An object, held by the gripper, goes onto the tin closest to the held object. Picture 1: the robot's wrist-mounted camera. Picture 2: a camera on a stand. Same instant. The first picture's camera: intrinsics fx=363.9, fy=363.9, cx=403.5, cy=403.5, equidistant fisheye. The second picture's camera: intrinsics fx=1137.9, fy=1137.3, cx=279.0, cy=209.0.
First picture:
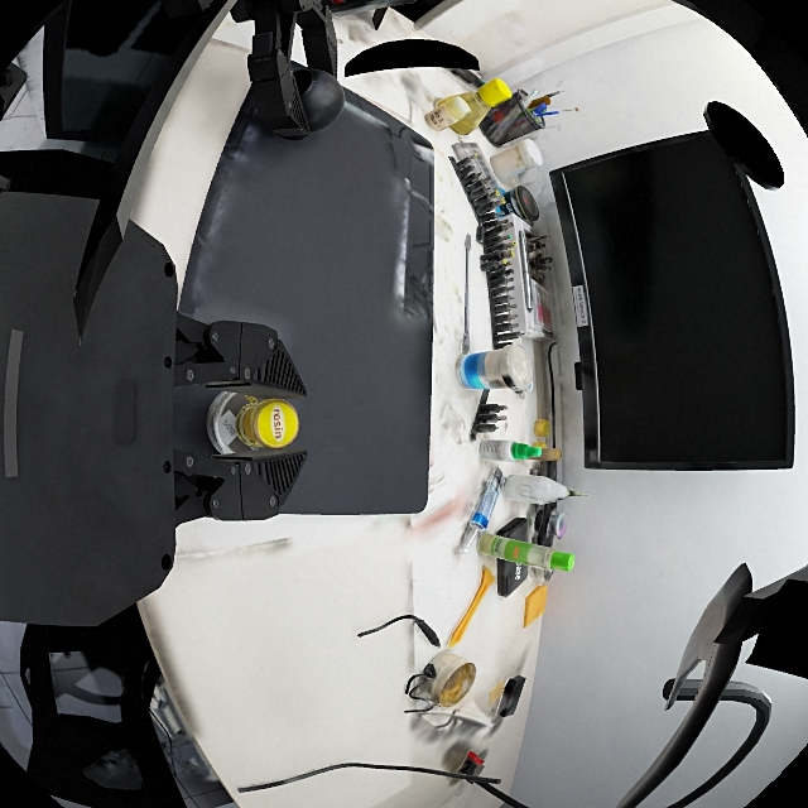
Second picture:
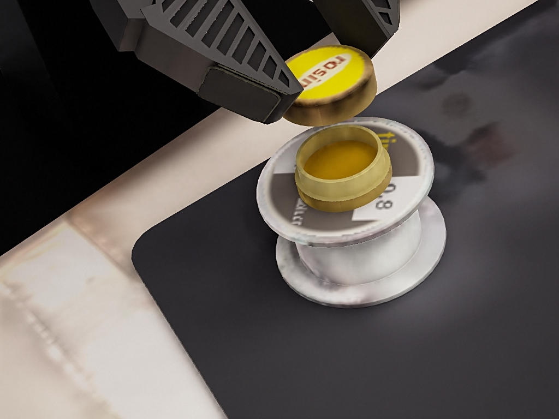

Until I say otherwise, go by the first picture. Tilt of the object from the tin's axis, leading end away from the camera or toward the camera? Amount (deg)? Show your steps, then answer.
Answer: Leading end at (272, 423)
10 mm back along its center line: (278, 423)
If it were straight, that would be at (279, 423)
The difference has a component of 0.4 px toward the camera
At about 1.56 px/mm, that's 0.4 / 1.56 = 0.3 mm
Its tail end leans asin(0.3 / 10) = 2° that way, so its leading end points away from the camera
=> Away, 2 deg

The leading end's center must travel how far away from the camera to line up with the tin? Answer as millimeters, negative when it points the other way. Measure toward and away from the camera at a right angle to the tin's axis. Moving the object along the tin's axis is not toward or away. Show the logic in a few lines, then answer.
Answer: The first picture: leading end at (272, 423), tin at (261, 424)
The second picture: leading end at (326, 94), tin at (338, 152)
Let g be the gap along the axis, d the offset away from the first picture's camera, and s the offset downward in the first picture
s ≈ -0.7 mm
In the first picture it looks 7.3 mm out along the axis: 0.34 g + 0.94 d = 7.3
In the second picture it looks 17.3 mm out along the axis: 0.77 g - 0.56 d - 0.31 s = 17.3
Solving: g = 22.0 mm, d = -0.2 mm
=> +0.2

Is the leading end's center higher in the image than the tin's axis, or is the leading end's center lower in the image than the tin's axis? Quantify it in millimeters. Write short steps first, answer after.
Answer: Leading end at (272, 423), tin at (261, 424)
Gap along the axis ≈ 22.0 mm
Pushed straight on, it lands at (260, 423)
Its miss has a component of 1.1 px up in the image
Scale that way ≈ 1.53 px/mm
Offset = 1.1 / 1.53 = 0.7 mm
=> Higher, 0.7 mm
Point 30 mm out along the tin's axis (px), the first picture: (278, 425)
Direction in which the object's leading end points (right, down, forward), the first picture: [-0.65, 0.06, 0.75]
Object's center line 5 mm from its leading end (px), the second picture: (323, 80)
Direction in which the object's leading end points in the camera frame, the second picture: [0.22, 0.74, 0.64]
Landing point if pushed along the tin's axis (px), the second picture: (339, 150)

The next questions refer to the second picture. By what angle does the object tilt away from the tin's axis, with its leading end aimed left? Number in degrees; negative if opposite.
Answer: 0
